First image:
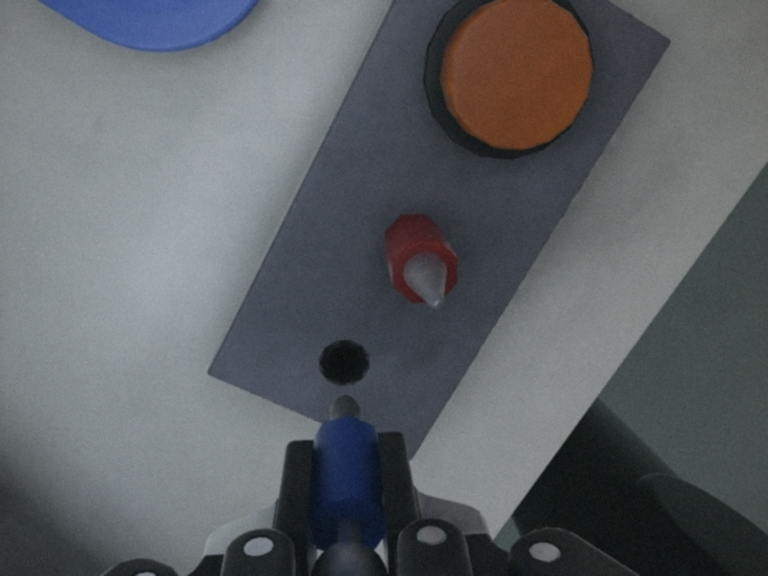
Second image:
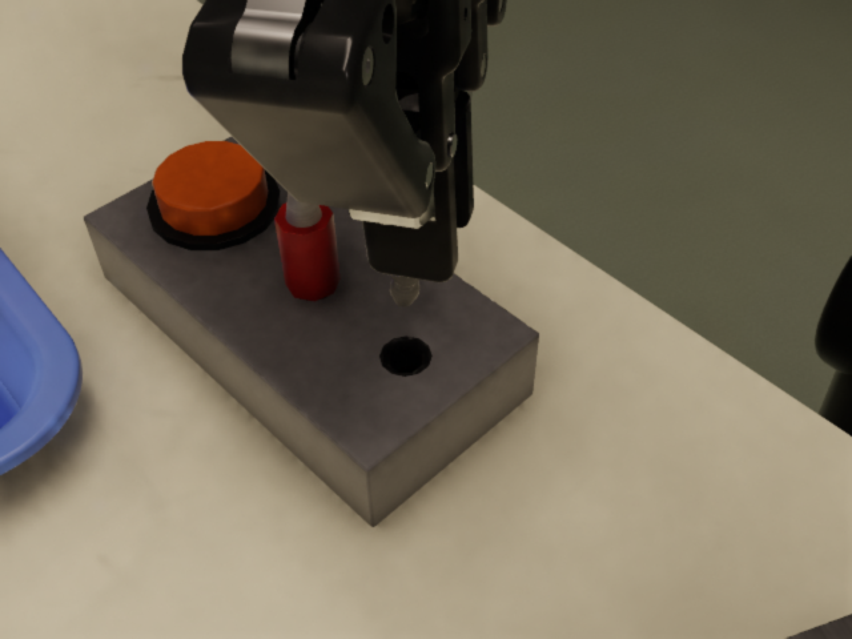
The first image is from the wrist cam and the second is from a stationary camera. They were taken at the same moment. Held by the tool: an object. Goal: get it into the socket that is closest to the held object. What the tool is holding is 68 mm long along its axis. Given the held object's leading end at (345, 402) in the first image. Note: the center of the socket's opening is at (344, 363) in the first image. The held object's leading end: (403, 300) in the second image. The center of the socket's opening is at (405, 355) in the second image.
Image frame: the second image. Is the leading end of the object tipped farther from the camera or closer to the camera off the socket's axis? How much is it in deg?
Farther, 2.0 deg
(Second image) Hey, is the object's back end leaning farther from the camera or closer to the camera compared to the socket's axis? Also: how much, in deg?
Closer, 2.0 deg
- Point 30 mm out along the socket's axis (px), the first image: (345, 413)
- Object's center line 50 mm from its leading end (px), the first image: (348, 543)
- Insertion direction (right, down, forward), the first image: [-0.07, -0.33, 0.94]
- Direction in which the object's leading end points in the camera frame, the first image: [-0.06, -0.42, 0.90]
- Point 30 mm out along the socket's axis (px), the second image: (402, 284)
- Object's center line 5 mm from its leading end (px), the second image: (404, 288)
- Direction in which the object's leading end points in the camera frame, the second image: [-0.08, 0.65, 0.76]
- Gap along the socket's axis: 24 mm
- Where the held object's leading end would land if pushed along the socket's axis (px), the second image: (406, 356)
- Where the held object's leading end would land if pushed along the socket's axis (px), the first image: (344, 363)
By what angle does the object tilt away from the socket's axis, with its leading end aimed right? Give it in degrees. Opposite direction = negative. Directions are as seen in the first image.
0.1
